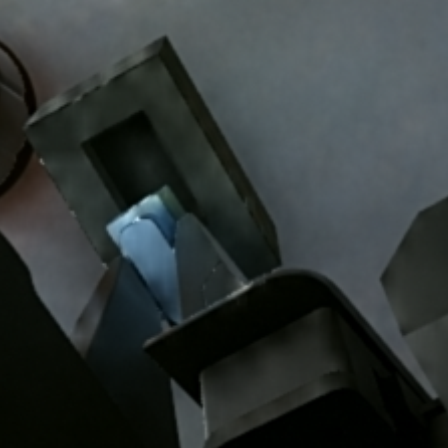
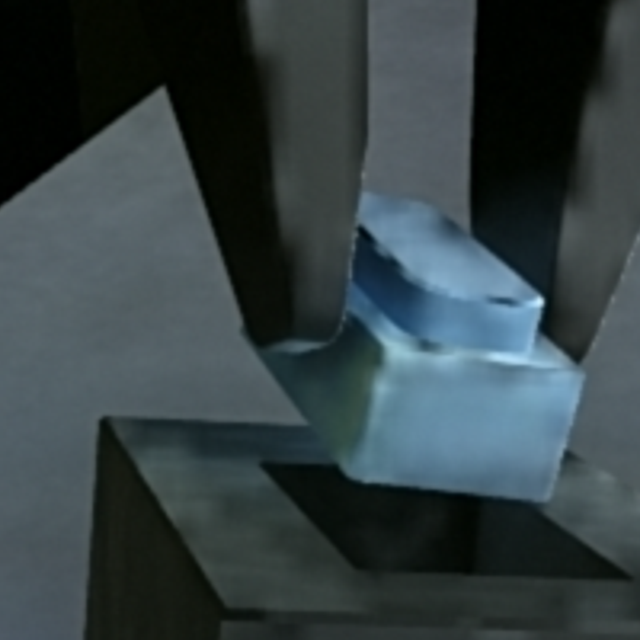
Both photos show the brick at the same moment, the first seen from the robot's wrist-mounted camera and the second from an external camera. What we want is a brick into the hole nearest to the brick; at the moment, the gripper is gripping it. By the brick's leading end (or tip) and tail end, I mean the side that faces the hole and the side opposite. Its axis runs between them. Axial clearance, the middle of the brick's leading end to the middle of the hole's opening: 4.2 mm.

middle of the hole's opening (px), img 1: (144, 184)
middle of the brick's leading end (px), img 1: (176, 254)
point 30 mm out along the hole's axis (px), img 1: (133, 228)
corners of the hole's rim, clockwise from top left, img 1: (79, 143), (142, 109), (210, 224), (146, 255)
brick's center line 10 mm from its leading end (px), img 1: (166, 266)
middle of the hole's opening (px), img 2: (427, 515)
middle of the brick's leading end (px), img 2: (383, 410)
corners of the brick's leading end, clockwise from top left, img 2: (237, 330), (411, 353), (552, 503), (349, 480)
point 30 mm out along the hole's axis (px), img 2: (470, 84)
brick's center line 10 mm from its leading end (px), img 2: (415, 291)
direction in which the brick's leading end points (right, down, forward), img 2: [-0.20, 0.91, 0.37]
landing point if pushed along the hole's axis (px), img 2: (378, 462)
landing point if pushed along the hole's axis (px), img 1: (177, 247)

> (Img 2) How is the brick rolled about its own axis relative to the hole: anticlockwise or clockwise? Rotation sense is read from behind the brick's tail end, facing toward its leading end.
anticlockwise

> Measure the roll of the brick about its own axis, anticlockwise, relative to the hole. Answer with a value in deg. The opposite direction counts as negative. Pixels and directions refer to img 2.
6

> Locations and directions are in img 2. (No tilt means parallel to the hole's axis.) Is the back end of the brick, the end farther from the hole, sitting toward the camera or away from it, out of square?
Toward the camera

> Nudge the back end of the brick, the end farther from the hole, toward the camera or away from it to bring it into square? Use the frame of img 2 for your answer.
Away from it

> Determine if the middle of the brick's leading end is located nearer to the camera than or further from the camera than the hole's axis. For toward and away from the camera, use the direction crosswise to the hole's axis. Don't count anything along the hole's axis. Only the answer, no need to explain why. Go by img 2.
further

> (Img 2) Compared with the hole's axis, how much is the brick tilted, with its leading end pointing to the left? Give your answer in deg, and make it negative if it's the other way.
9

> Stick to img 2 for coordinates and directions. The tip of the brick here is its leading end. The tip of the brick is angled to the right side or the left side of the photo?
It is angled to the left side.

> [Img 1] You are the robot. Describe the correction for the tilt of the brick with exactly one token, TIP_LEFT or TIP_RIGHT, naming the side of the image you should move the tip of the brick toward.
TIP_LEFT
